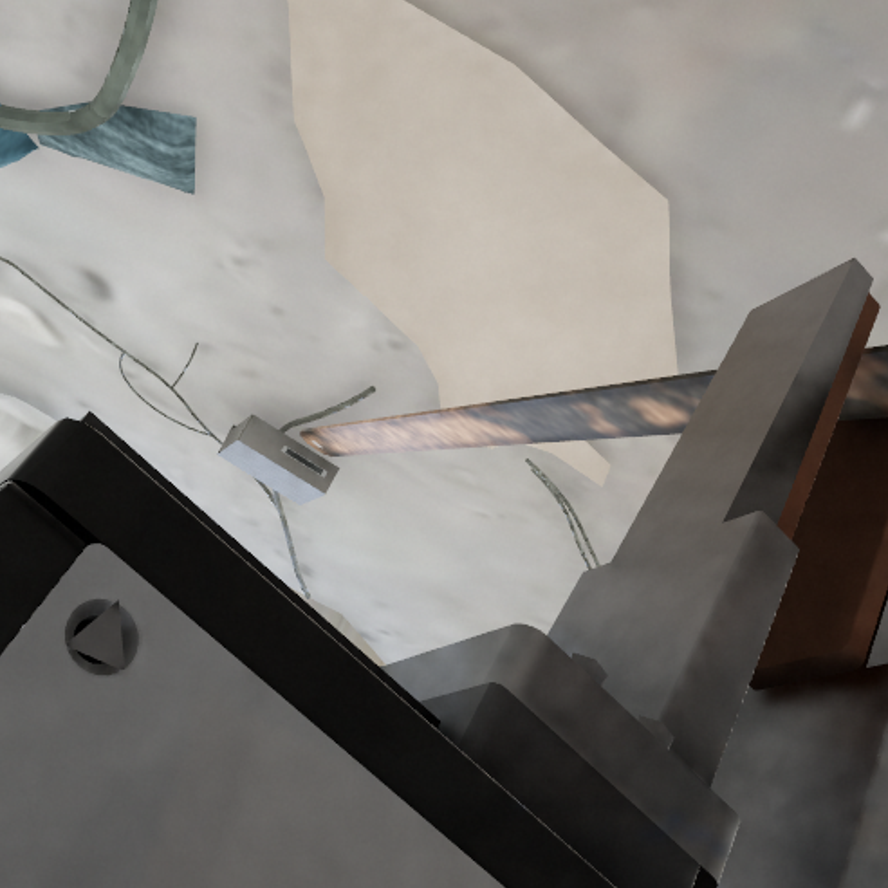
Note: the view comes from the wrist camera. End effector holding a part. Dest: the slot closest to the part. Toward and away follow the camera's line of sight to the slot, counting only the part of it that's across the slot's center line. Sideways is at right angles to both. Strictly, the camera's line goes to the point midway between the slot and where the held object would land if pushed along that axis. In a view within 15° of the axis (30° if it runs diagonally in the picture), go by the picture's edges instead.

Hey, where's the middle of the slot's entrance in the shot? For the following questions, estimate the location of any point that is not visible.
(304, 461)

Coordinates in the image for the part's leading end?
(310, 443)

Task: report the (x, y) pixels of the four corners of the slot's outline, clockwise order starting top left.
(287, 448), (323, 470), (320, 474), (285, 452)

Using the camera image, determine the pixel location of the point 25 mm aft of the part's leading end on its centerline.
(336, 441)

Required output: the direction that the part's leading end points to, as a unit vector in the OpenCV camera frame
[-0.31, -0.02, 0.95]

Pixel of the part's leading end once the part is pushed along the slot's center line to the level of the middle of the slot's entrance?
(308, 445)

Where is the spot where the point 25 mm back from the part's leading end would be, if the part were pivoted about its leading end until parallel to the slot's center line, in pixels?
(335, 429)

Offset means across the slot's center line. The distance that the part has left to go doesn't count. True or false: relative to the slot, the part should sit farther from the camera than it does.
False

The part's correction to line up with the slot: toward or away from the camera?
Toward

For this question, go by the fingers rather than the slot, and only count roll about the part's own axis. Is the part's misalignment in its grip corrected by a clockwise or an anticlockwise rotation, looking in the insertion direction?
Clockwise

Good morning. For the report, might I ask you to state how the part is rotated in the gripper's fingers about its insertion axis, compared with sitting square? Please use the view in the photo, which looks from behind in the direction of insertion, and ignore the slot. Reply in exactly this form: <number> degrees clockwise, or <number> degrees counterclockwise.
4 degrees counterclockwise

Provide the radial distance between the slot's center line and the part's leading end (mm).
5 mm
